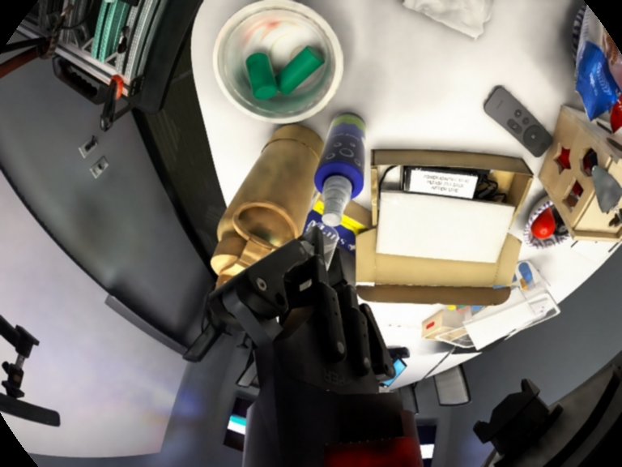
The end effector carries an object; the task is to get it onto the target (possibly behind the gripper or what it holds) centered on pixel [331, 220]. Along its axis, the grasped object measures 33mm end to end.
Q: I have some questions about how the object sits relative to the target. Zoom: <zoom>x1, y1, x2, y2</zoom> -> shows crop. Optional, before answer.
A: <zoom>270, 170, 370, 270</zoom>
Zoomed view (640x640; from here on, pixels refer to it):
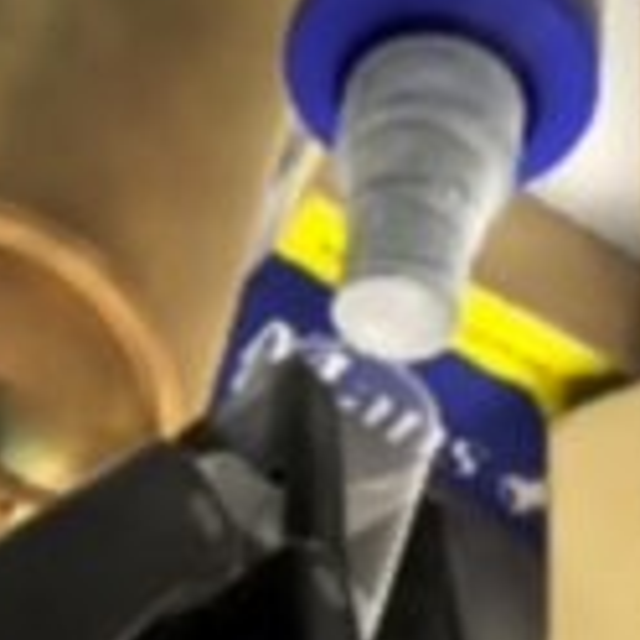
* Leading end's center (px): [334, 414]
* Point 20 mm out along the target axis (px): [371, 433]
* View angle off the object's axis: 47°
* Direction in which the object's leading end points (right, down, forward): [0.21, -0.70, 0.68]
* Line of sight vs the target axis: 47°
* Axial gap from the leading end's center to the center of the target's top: 17.1 mm
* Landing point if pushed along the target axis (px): [356, 319]

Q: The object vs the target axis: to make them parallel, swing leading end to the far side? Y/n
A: No

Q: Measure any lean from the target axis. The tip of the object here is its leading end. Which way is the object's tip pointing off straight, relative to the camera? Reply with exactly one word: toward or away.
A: away
